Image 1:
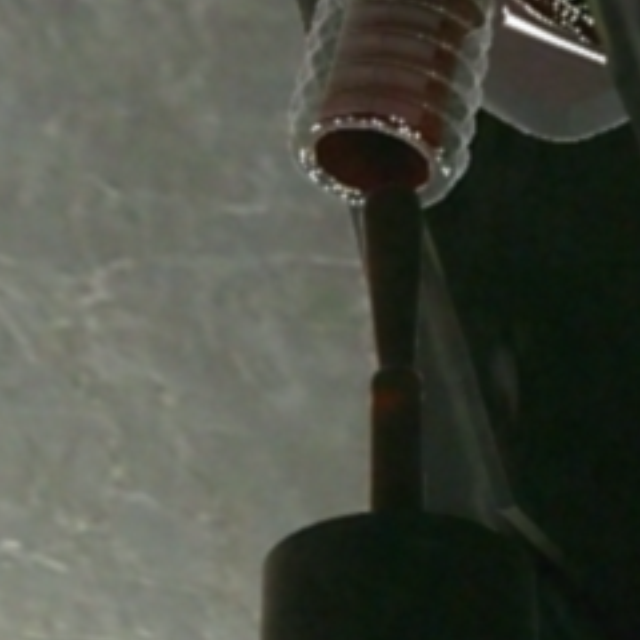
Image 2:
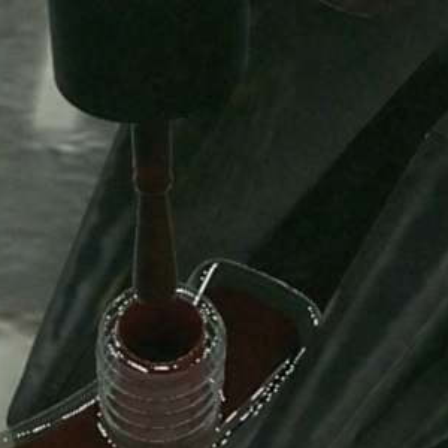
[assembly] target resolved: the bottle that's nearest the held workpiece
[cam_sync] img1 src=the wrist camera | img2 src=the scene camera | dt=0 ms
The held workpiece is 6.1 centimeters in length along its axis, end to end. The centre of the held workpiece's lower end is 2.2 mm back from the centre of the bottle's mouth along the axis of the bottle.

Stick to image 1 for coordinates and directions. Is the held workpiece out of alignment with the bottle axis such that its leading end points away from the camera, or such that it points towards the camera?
Away

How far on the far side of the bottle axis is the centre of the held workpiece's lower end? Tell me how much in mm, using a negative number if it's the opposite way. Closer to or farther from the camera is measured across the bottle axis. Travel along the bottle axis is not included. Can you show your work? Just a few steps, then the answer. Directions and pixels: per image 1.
Image 1: leading end at [392, 194], bottle at [371, 162]
Image 2: leading end at [156, 297], bottle at [160, 327]
Let g be the gap along the axis, d the offset away from image 1's camera, and s the offset to the right in image 1
s ≈ 1.8 mm
In image 1 it looks 1.5 mm out along the axis: 0.85 g + 0.53 d = 1.5
In image 2 it looks -0.5 mm across the axis (right is positive): 1.0 d + 0.02 s = -0.5
Solving: g = 2.1 mm, d = -0.5 mm
Final answer: -0.5

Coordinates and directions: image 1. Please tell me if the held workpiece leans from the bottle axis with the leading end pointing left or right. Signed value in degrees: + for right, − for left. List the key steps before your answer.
Leading end at [392, 194]
20 mm back along its center line: [394, 488]
If it were straight, that would be at [317, 484]
The difference has a component of 74.9 px right
At about 17.64 px/mm, that's 74.9 / 17.64 = 4.2 mm
Its tail end leans asin(4.2 / 20) = 12° that way, so its leading end points left
Final answer: -12

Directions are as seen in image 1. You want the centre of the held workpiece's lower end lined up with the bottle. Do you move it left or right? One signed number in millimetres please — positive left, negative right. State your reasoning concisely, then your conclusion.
Leading end at [392, 194], bottle at [371, 162]
Gap along the axis ≈ 2.2 mm
Pushed straight in, it lands at [400, 165]
Its miss has a component of 28.5 px right
Scale that way ≈ 15.86 px/mm
Offset = 28.5 / 15.86 = 1.8 mm
Final answer: +1.8
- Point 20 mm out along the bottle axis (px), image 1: [295, 445]
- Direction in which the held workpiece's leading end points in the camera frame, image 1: [0.02, -0.76, 0.65]
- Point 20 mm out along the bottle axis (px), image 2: [166, 191]
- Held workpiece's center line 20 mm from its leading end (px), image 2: [150, 117]
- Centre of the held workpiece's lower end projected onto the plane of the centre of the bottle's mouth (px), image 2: [155, 311]

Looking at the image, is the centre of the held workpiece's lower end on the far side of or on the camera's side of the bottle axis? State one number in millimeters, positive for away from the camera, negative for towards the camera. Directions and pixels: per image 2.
+1.8
